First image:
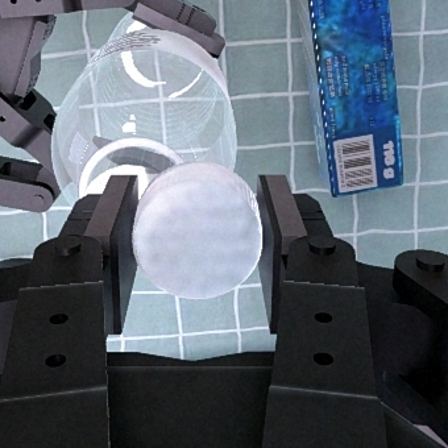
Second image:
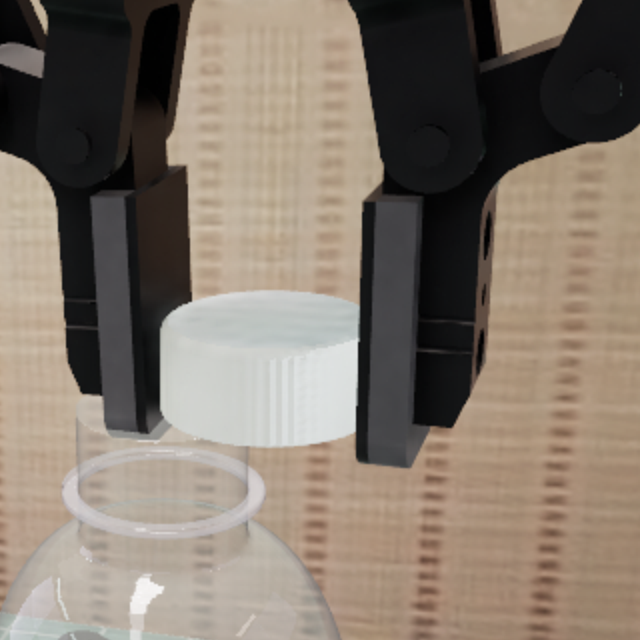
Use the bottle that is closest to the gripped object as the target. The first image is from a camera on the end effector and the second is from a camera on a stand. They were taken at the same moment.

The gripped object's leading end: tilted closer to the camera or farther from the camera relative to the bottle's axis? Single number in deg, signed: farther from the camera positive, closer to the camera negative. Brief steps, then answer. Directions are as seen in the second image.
If it were straight, the gripped object would be seen about 68° from end-on
It's seen about 69° from end-on
Its back end leans 69 - 68 = 1° farther from the camera, so its leading end points closer to the camera
Answer: -1
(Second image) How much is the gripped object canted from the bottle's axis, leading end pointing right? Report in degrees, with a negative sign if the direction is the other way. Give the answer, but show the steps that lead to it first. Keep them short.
Leading end at (266, 408)
10 mm back along its center line: (267, 343)
If it were straight, that would be at (267, 343)
The difference has a component of 0.5 px left
At about 7.22 px/mm, that's 0.5 / 7.22 = 0.1 mm
Its back end leans asin(0.1 / 10) = 1° that way, so its leading end points right
Answer: +1
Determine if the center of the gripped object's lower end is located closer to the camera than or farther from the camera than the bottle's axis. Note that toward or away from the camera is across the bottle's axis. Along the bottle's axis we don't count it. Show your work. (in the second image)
The second image: leading end at (266, 408), bottle at (161, 407)
The first image: leading end at (197, 218), bottle at (132, 213)
Let g be the gap along the axis, d the offset away from the second image's camera, and s the offset to the right in the second image
s ≈ 15.3 mm
In the second image it looks -0.4 mm out along the axis: 0.93 g + 0.37 d - 0.01 s = -0.4
In the first image it looks -1.8 mm out along the axis: 0.43 g - 0.79 d - 0.45 s = -1.8
Solving: g = 1.9 mm, d = -5.4 mm
Answer: Closer
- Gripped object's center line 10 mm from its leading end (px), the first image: (197, 236)
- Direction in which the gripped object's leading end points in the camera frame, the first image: [-0.04, -0.29, 0.96]
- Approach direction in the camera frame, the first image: [-0.05, -0.30, 0.95]
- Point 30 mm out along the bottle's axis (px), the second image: (158, 213)
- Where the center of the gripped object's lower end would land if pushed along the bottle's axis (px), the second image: (266, 420)
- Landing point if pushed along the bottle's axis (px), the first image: (197, 215)
